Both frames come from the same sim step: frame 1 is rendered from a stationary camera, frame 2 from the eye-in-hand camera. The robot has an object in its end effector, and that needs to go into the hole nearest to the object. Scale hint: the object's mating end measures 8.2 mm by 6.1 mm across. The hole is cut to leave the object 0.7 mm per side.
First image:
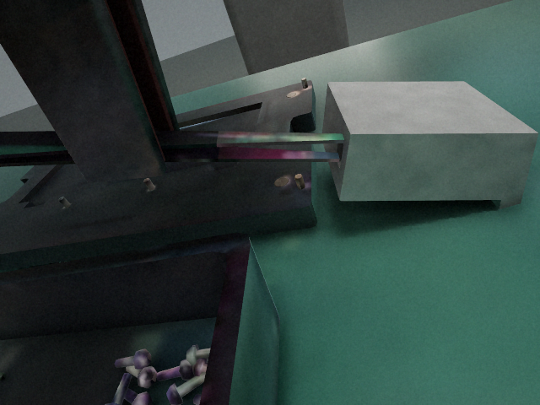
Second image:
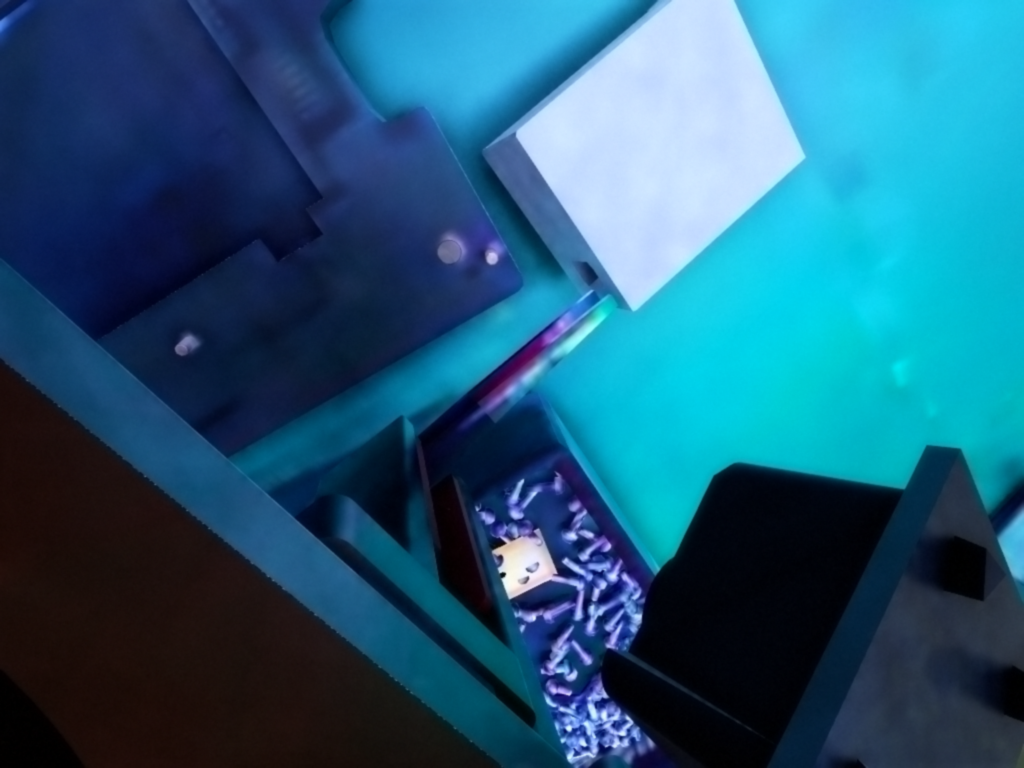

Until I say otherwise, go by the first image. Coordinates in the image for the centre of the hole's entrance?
[339, 150]
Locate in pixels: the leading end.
[340, 148]
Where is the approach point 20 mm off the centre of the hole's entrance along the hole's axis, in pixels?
[278, 151]
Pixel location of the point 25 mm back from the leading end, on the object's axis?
[258, 147]
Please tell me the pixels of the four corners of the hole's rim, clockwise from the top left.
[339, 131], [343, 143], [339, 169], [335, 157]
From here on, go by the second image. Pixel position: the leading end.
[604, 297]
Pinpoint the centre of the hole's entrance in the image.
[587, 274]
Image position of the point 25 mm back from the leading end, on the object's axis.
[522, 371]
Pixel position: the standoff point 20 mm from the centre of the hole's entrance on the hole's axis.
[522, 332]
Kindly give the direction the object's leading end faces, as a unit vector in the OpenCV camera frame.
[0.73, -0.67, 0.11]
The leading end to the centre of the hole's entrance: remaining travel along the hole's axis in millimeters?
1.1 mm
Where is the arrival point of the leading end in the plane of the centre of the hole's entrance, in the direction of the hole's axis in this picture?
[608, 293]
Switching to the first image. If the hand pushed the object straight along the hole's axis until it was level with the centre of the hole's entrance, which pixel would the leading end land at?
[344, 148]
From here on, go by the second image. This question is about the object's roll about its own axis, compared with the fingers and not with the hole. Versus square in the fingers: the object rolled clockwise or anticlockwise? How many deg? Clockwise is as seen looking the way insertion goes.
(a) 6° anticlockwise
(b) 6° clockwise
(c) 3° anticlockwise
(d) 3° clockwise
b
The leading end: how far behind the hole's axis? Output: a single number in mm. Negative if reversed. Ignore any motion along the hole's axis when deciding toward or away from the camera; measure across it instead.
-1.8
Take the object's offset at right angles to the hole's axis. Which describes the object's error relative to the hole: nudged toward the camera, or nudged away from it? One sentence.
It's nudged toward the camera.
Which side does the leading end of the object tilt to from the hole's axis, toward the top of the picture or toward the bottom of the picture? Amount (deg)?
1° up
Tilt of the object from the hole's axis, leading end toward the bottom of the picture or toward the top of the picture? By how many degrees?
1° up
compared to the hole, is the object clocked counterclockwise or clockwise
clockwise
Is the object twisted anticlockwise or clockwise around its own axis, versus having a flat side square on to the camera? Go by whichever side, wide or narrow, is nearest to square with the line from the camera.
Clockwise
